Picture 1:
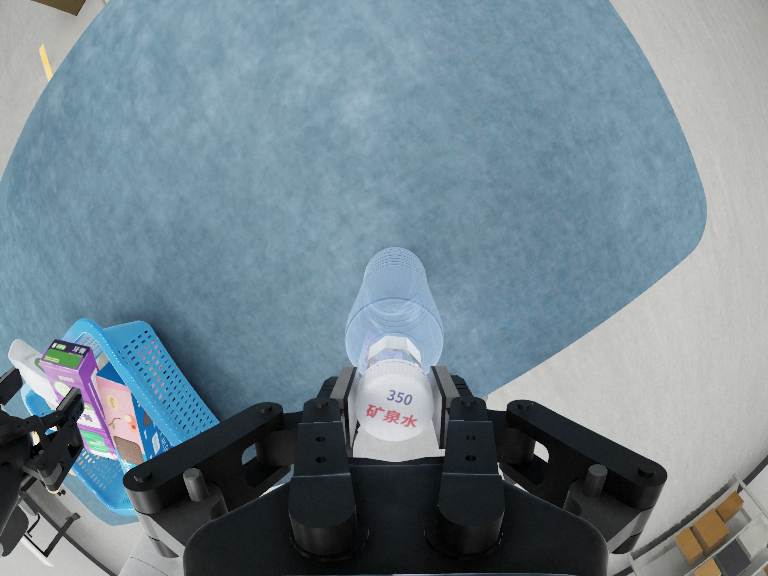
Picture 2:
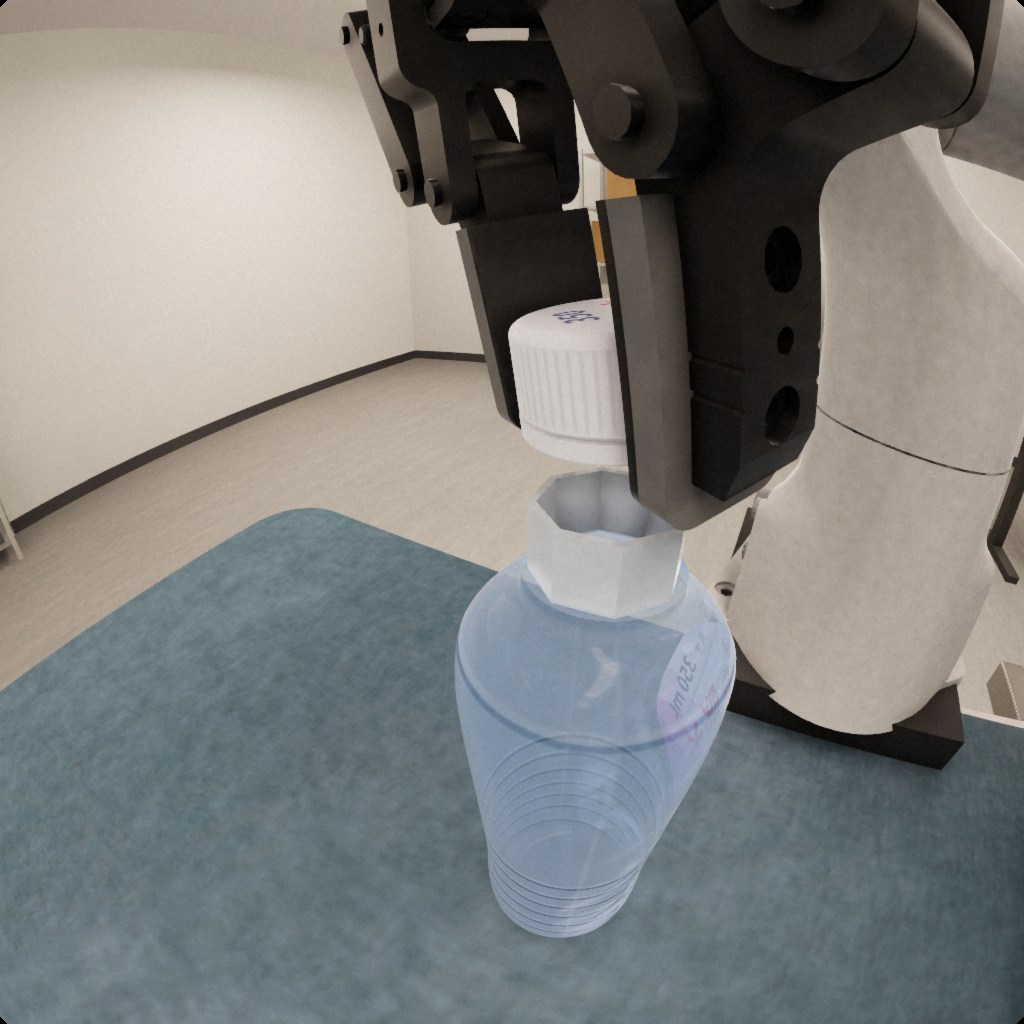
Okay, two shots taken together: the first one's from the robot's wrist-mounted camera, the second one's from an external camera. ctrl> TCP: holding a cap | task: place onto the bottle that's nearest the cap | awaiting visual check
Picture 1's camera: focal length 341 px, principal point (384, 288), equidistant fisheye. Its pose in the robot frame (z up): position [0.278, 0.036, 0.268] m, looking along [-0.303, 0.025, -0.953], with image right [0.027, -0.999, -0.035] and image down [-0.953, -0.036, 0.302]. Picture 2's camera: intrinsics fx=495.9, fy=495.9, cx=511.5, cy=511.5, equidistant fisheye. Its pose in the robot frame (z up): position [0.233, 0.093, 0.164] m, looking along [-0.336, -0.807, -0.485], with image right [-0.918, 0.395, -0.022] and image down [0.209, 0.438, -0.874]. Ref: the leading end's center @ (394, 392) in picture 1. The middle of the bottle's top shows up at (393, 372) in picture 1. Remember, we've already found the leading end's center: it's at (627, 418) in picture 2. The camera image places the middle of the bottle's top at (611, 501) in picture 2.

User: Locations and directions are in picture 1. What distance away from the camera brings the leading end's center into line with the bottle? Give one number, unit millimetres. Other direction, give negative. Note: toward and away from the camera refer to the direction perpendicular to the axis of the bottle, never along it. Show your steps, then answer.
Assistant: Picture 1: leading end at (394, 392), bottle at (393, 372)
Picture 2: leading end at (627, 418), bottle at (611, 501)
Let g be the gap along the axis, d the offset away from picture 1's camera, and s the offset to the right in picture 1
s ≈ 0.5 mm
In picture 1 it looks 9.2 mm out along the axis: 0.53 g + 0.85 d = 9.2
In picture 2 it looks 13.0 mm out along the axis: 0.89 g + 0.28 d + 0.37 s = 13.0
Solving: g = 13.7 mm, d = 2.3 mm
So: -2.3
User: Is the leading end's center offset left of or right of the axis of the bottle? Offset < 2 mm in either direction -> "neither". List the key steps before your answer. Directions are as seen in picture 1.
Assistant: Leading end at (394, 392), bottle at (393, 372)
Gap along the axis ≈ 13.8 mm
Pushed straight on, it lands at (394, 376)
Its miss has a component of 1.0 px right
Scale that way ≈ 2.07 px/mm
Offset = 1.0 / 2.07 = 0.5 mm
So: neither
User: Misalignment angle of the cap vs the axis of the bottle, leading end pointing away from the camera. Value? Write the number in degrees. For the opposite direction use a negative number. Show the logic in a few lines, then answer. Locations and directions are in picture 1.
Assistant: If it were straight, the cap would be seen about 35° from end-on
It's seen about 27° from end-on
Its rear end leans 35 - 27 = 8° closer to the camera, so its leading end points farther from the camera
So: +8
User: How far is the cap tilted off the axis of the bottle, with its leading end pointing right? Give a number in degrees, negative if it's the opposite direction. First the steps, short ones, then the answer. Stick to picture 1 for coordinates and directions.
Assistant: Leading end at (394, 392)
10 mm back along its center line: (394, 402)
If it were straight, that would be at (394, 405)
The difference has a component of 0.4 px right
At about 2.36 px/mm, that's 0.4 / 2.36 = 0.2 mm
Its rear end leans asin(0.2 / 10) = 1° that way, so its leading end points left
So: -1
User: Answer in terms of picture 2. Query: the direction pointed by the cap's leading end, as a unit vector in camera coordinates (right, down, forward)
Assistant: [0.15, 0.84, 0.52]
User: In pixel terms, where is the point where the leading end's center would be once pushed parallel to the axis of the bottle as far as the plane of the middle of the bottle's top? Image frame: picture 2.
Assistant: (620, 497)
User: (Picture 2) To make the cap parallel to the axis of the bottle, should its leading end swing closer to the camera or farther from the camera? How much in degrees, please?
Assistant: 4° closer
